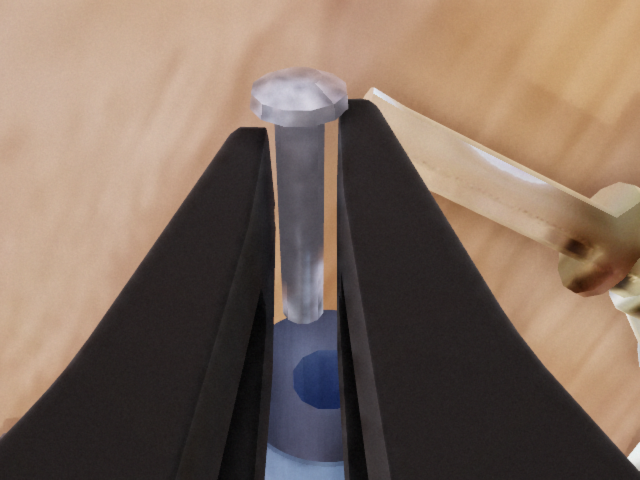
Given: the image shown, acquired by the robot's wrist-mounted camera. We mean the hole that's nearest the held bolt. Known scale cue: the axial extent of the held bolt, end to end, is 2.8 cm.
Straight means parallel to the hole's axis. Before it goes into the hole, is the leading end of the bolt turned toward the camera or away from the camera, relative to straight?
toward
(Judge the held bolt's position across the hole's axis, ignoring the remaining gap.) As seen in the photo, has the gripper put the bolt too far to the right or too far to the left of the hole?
It has put it too far to the left.
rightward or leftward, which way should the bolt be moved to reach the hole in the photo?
rightward
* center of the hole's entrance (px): [327, 378]
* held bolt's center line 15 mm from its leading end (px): [301, 198]
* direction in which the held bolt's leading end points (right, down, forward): [0.00, 0.78, 0.62]
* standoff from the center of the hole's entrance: 13.1 mm
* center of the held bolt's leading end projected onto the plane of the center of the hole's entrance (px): [305, 377]
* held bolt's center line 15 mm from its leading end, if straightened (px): [299, 206]
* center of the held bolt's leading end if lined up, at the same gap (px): [328, 309]
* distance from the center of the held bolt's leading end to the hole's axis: 2.8 mm
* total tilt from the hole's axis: 5°
